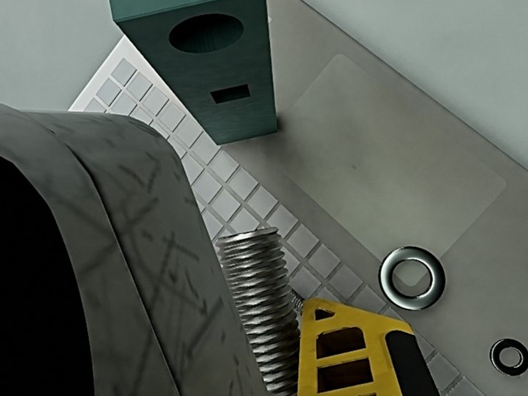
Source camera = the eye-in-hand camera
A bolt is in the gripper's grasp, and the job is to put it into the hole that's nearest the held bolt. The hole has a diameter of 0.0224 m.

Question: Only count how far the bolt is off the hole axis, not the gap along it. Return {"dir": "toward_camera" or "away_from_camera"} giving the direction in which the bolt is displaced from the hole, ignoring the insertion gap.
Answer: {"dir": "away_from_camera"}
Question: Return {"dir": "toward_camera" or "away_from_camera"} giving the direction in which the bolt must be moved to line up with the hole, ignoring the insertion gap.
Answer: {"dir": "toward_camera"}
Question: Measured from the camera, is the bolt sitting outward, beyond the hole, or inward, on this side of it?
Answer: Outward
